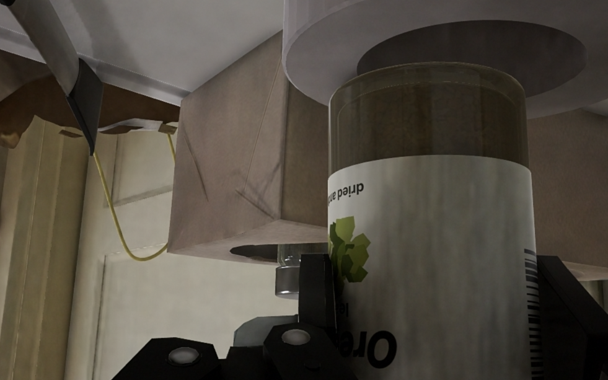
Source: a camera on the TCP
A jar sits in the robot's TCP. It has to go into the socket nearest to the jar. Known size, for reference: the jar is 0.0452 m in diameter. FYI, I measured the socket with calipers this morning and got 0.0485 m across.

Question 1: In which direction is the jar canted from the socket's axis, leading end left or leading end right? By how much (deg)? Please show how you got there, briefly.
Leading end at [424, 94]
50 mm back along its center line: [431, 310]
If it were straight, that would be at [425, 310]
The difference has a component of 5.3 px right
At about 4.63 px/mm, that's 5.3 / 4.63 = 1.1 mm
Its tail end leans asin(1.1 / 50) = 1° that way, so its leading end points left
=> Left, 1 degree

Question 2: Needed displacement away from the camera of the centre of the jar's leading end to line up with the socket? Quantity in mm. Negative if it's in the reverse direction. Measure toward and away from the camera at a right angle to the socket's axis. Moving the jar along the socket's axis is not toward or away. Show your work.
Leading end at [424, 94], socket at [468, 69]
Gap along the axis ≈ 1.6 mm
Pushed straight in, it lands at [424, 88]
Its miss has a component of 16.8 px farther from the camera
Scale that way ≈ 1.61 px/mm
Offset = 16.8 / 1.61 = 10.4 mm
=> -10.4

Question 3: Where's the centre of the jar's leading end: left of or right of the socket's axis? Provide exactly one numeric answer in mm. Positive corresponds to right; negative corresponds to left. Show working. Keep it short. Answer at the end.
Leading end at [424, 94], socket at [468, 69]
Gap along the axis ≈ 1.6 mm
Pushed straight in, it lands at [424, 88]
Its miss has a component of 44.2 px left
Scale that way ≈ 4.52 px/mm
Offset = 44.2 / 4.52 = 9.8 mm
=> -9.8
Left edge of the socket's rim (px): [357, 74]
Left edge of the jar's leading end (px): [331, 100]
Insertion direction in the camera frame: [0.03, -0.98, 0.21]
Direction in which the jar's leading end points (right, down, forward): [0.01, -0.98, 0.21]
